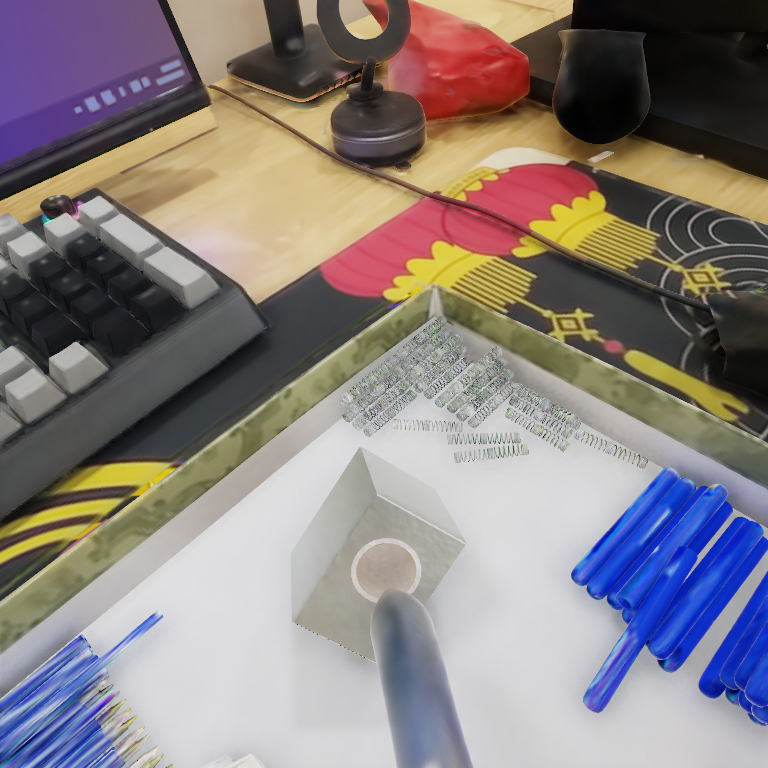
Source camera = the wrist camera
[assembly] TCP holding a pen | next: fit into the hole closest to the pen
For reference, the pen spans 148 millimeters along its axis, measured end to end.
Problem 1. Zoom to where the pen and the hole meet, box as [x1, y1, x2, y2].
[250, 418, 600, 768]
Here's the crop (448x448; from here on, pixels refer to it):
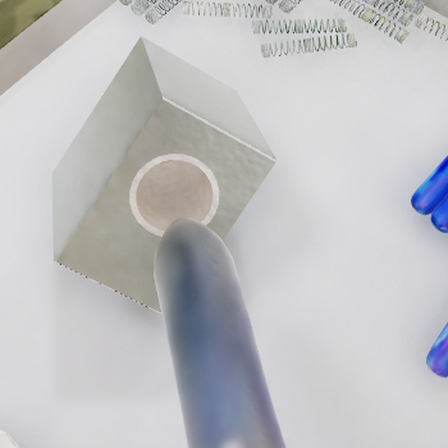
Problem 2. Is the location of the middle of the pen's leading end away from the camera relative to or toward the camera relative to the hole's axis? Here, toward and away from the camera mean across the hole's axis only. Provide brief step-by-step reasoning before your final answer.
Leading end at (184, 233), hole at (174, 196)
Gap along the axis ≈ 22.5 mm
Pushed straight in, it lands at (166, 174)
Its miss has a component of 24.0 px toward the camera
Scale that way ≈ 4.5 px/mm
Offset = 24.0 / 4.5 = 5.3 mm
Answer: toward
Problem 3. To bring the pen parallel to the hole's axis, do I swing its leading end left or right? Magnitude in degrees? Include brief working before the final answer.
Leading end at (184, 233)
30 mm back along its center line: (211, 341)
If it were straight, that would be at (217, 343)
The difference has a component of 4.4 px left
At about 7.05 px/mm, that's 4.4 / 7.05 = 0.6 mm
Its back end leans asin(0.6 / 30) = 1° that way, so its leading end points right
Answer: left, 1°
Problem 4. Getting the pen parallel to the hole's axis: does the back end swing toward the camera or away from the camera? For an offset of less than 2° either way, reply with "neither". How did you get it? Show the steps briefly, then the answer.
If it were straight, the pen would be seen about 32° from end-on
It's seen about 31° from end-on
Its back end leans 32 - 31 = 1° toward the camera, so its leading end points away from the camera
Answer: neither
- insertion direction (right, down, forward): [-0.14, -0.22, 0.97]
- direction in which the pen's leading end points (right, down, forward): [-0.12, -0.21, 0.97]
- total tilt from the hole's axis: 2°
